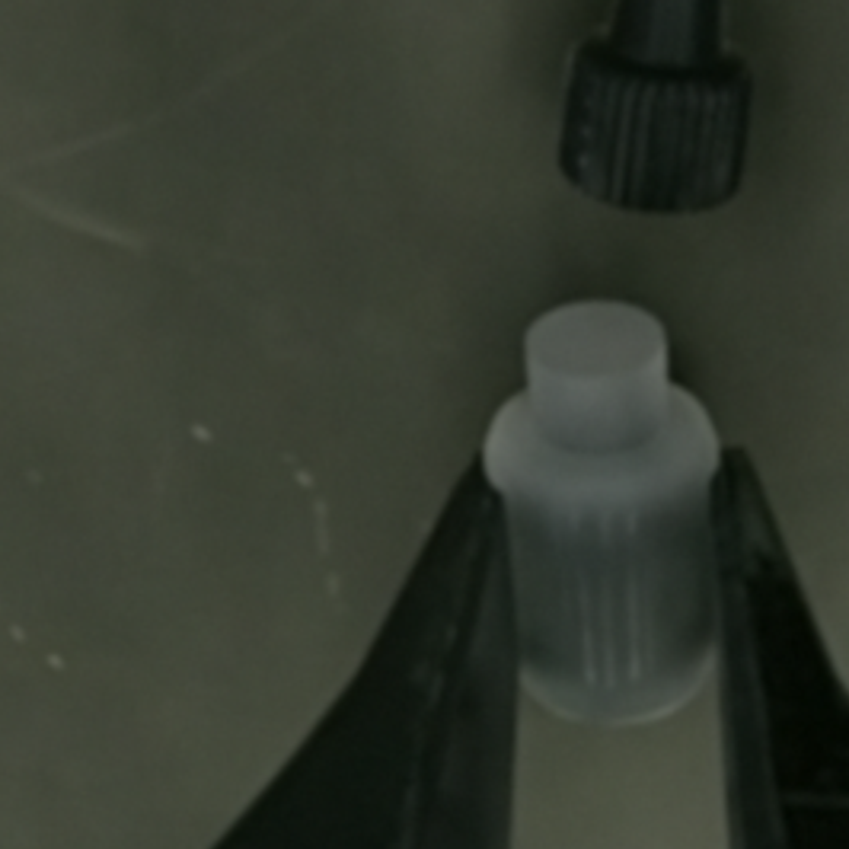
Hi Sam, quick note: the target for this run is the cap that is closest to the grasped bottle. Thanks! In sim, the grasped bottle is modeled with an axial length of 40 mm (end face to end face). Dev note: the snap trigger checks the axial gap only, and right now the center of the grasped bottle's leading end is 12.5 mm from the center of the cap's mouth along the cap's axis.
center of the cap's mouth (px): (649, 175)
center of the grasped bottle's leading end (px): (594, 338)
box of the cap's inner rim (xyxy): [575, 143, 722, 210]
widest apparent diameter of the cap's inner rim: 149 px
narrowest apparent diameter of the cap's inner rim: 65 px
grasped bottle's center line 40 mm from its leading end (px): (612, 660)
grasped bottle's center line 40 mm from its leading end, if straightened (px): (559, 660)
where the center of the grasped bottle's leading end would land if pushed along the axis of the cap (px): (609, 209)

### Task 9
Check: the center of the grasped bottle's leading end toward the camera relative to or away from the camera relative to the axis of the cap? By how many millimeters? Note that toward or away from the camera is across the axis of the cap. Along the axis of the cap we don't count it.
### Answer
toward, 7.0 mm

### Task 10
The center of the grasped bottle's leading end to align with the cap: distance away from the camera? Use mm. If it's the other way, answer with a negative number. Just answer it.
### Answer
7.0

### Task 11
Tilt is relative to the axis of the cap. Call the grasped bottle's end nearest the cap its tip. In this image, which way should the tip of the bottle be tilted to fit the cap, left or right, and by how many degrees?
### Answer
Right, 8 degrees

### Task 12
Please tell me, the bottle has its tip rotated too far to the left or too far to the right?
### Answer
Too far to the left.
